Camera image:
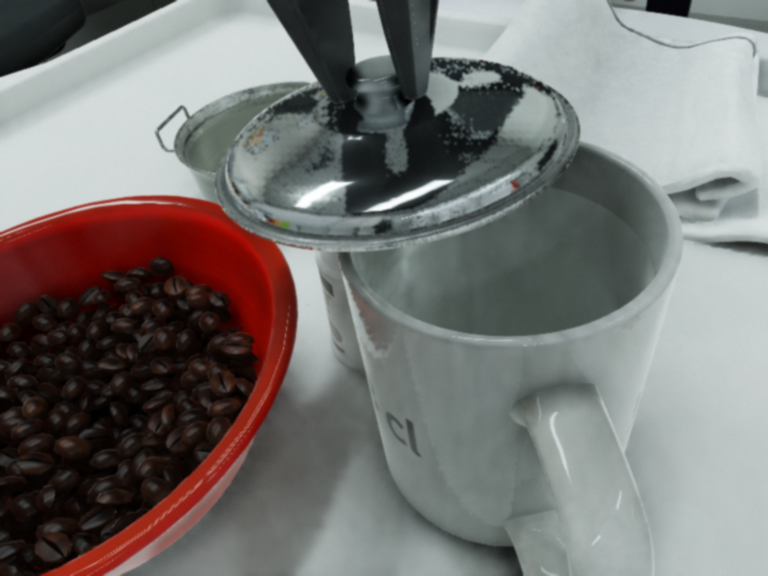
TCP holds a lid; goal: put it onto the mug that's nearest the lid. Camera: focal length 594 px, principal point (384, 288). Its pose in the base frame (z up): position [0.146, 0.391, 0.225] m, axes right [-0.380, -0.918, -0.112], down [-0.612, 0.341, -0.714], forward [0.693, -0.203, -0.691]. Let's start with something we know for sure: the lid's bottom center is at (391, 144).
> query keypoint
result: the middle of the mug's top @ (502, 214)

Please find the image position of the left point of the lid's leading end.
(222, 166)
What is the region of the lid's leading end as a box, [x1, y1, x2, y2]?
[217, 71, 579, 254]
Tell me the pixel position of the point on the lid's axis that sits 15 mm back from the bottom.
(382, 89)
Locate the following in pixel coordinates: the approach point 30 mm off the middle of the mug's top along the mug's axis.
(506, 98)
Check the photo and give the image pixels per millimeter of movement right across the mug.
4.2
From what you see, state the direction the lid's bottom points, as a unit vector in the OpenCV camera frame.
[0.17, 0.75, 0.64]
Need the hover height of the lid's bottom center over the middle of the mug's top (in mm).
8
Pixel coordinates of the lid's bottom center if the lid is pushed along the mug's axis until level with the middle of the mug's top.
(394, 169)
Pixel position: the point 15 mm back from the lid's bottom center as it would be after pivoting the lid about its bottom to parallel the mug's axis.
(385, 90)
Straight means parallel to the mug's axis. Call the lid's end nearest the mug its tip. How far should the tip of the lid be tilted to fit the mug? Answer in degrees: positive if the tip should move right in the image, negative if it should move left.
-3°
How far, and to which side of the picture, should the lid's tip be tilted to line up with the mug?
3° to the left
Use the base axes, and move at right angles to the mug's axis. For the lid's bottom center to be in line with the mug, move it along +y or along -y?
-y
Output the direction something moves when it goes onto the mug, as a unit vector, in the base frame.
[0.00, 0.00, -1.00]
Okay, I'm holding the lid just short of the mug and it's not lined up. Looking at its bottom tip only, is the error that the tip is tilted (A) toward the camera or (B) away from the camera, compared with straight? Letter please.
A
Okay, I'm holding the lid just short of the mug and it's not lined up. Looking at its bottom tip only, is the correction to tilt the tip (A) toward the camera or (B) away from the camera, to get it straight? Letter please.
B
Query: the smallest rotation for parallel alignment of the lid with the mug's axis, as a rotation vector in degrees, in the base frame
[2, -5, 0]
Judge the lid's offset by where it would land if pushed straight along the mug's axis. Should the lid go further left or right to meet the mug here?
right
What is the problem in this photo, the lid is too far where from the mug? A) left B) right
A
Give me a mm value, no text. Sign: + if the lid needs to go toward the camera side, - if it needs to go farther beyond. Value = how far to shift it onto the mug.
23
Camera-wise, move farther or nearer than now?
Nearer
